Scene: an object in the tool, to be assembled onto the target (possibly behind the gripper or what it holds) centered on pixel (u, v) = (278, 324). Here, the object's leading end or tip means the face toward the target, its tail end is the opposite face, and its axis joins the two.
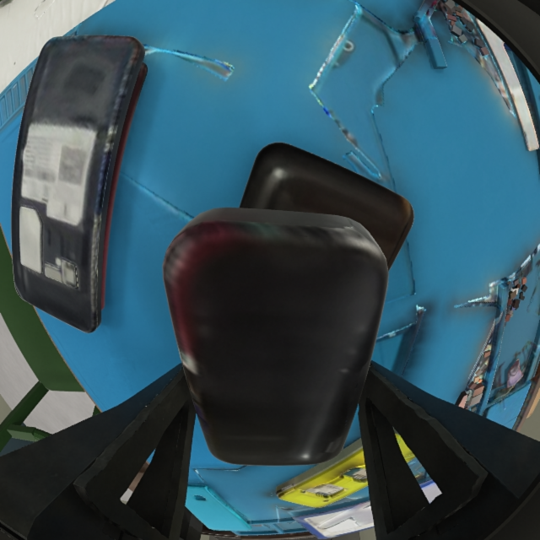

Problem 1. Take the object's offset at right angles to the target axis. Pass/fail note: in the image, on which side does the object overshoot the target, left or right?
Right
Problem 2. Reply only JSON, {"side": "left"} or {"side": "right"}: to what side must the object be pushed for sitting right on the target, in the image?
{"side": "left"}
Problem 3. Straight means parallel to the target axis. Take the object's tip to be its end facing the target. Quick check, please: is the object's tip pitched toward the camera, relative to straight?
Yes
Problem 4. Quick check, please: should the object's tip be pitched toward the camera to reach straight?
No
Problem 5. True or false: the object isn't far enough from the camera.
False
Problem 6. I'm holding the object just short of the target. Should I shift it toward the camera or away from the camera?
I should shift it toward the camera.
